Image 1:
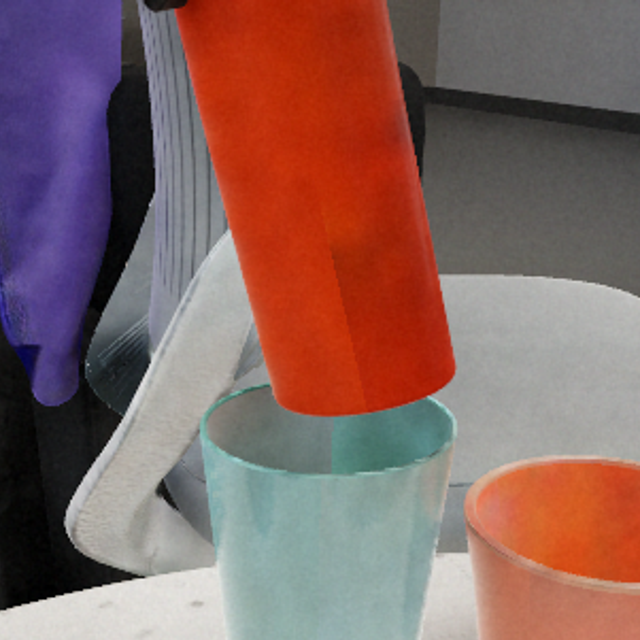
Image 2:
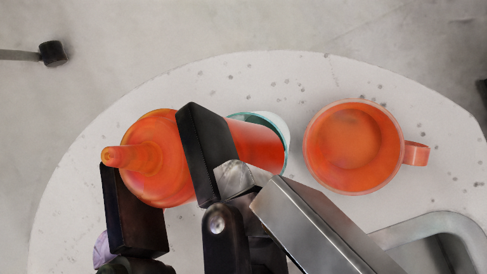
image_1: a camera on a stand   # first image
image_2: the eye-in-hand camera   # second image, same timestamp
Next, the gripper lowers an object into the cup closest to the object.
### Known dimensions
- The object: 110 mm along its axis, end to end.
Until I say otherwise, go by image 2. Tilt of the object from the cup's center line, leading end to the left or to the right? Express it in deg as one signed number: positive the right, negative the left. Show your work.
Leading end at [254, 155]
50 mm back along its center line: [215, 163]
If it were straight, that would be at [232, 176]
The difference has a component of 18.1 px to the left
At about 2.29 px/mm, that's 18.1 / 2.29 = 7.9 mm
Its tail end leans asin(7.9 / 50) = 9° that way, so its leading end points to the right
Final answer: 9

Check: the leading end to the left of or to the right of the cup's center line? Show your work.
Leading end at [254, 155], cup at [244, 154]
Gap along the axis ≈ 6.2 mm
Pushed straight in, it lands at [257, 153]
Its miss has a component of 12.3 px to the right
Scale that way ≈ 1.76 px/mm
Offset = 12.3 / 1.76 = 7.0 mm
Final answer: Right

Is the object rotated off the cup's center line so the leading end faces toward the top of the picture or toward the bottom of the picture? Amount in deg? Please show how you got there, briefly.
Leading end at [254, 155]
50 mm back along its center line: [215, 163]
If it were straight, that would be at [232, 176]
The difference has a component of 12.0 px toward the top of the picture
At about 2.31 px/mm, that's 12.0 / 2.31 = 5.2 mm
Its tail end leans asin(5.2 / 50) = 6° that way, so its leading end points toward the bottom of the picture
Final answer: 6° down
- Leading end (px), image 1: [365, 386]
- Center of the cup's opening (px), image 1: [328, 421]
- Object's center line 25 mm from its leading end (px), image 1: [344, 251]
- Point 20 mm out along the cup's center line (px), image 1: [330, 317]
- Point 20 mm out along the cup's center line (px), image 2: [236, 161]
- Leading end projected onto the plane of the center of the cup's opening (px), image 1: [364, 417]

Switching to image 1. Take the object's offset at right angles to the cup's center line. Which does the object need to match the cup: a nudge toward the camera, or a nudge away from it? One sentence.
It needs a nudge toward the camera.

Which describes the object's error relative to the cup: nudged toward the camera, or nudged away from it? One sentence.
It's nudged away from the camera.
